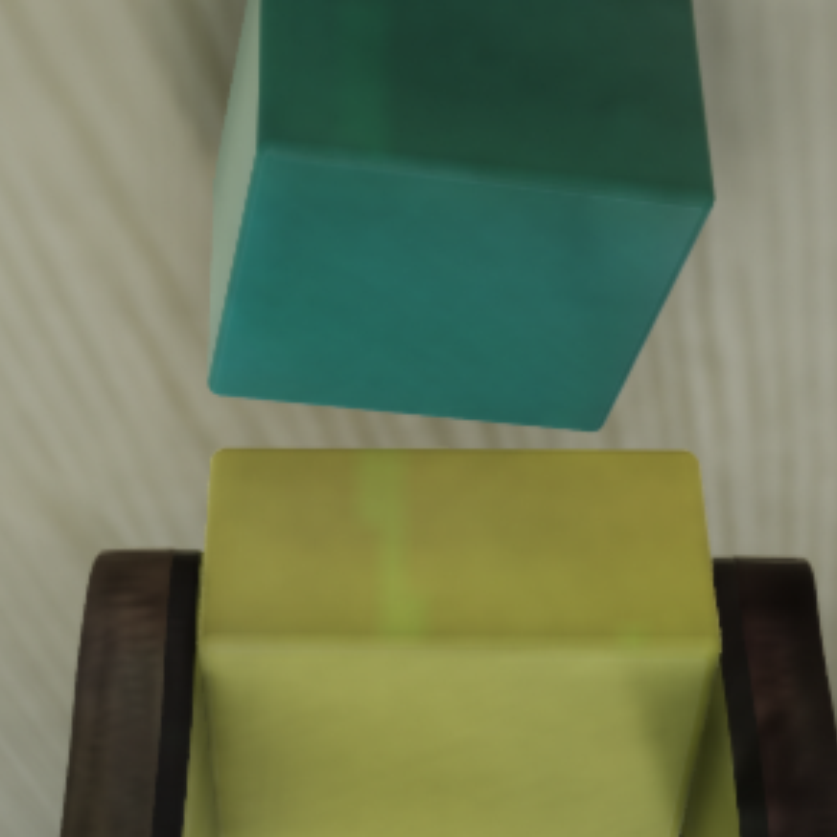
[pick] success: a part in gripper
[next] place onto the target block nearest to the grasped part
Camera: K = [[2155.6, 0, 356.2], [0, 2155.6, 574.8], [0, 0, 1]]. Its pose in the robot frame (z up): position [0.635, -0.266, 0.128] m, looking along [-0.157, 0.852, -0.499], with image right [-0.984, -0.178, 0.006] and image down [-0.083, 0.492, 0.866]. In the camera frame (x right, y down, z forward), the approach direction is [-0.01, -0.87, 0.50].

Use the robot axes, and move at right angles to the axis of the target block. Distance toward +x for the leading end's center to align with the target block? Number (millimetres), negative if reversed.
-1
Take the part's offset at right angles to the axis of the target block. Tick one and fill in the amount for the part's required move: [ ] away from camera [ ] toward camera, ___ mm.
Away from camera, 4 mm
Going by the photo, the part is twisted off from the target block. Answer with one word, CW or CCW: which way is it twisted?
CCW
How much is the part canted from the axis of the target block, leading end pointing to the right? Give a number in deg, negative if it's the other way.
0
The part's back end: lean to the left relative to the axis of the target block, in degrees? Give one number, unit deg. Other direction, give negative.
0
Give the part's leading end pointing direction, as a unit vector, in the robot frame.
[-0.04, 0.14, -0.99]
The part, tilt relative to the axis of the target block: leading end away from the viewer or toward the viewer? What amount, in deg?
8 deg away
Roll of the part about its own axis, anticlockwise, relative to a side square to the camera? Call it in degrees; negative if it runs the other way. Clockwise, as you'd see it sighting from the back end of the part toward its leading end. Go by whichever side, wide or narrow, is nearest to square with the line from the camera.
-3
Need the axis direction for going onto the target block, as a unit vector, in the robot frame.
[0.00, 0.00, -1.00]
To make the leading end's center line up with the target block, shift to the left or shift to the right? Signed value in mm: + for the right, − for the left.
1
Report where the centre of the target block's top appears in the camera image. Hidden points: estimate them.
(446, 307)
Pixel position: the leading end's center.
(448, 572)
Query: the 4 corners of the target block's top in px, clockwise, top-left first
(256, 147), (723, 201), (603, 439), (203, 401)
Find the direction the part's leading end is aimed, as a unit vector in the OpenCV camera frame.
[0.01, -0.79, 0.62]
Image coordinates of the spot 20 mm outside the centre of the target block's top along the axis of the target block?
(454, 525)
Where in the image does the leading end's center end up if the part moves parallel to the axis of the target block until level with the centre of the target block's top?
(438, 276)
